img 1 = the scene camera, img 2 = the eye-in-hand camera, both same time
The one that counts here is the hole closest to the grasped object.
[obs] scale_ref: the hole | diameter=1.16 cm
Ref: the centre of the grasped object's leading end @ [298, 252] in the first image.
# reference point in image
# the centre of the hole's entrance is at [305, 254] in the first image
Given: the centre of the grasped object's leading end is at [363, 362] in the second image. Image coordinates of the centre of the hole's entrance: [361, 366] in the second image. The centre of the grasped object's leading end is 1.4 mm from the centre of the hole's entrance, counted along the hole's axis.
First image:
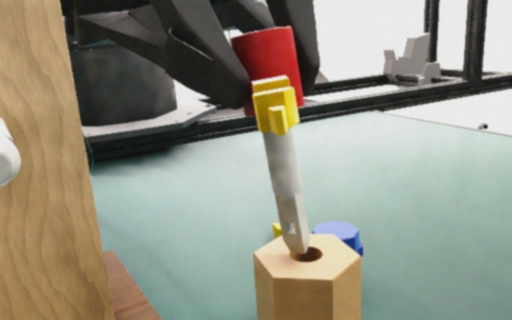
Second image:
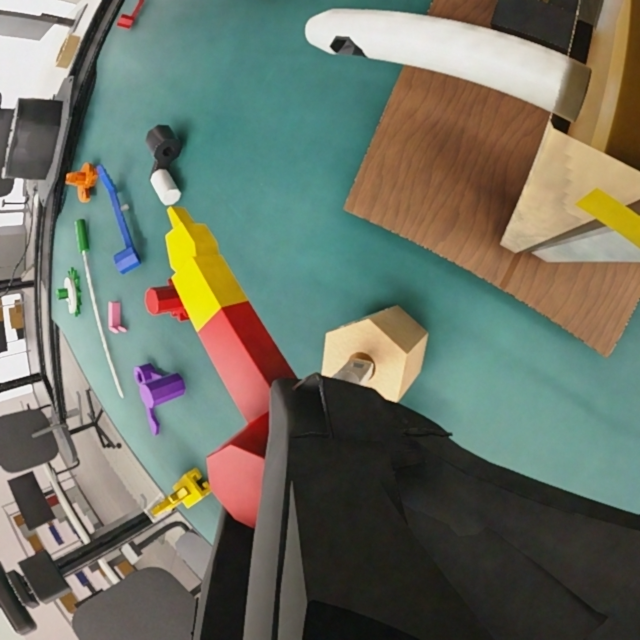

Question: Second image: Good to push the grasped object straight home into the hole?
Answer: No. Tilt the grasped object's back end 9° left, pivoting on its leading end. Move the grasped object 1.5 mm left and 2.2 mm down in the image. Then slide it straight in.
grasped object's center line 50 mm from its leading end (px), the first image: [273, 108]
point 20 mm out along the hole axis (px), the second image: [336, 385]
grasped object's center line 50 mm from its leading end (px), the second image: [308, 430]
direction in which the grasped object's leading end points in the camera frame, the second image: [0.37, -0.19, 0.91]
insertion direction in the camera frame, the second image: [0.50, -0.17, 0.85]
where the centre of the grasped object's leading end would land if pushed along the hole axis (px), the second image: [365, 361]
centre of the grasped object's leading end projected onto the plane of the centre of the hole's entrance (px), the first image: [298, 255]

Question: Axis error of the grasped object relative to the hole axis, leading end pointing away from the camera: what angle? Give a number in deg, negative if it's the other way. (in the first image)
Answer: -5

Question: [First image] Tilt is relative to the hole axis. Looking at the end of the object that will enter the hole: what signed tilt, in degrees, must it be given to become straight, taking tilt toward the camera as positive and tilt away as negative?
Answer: -5°
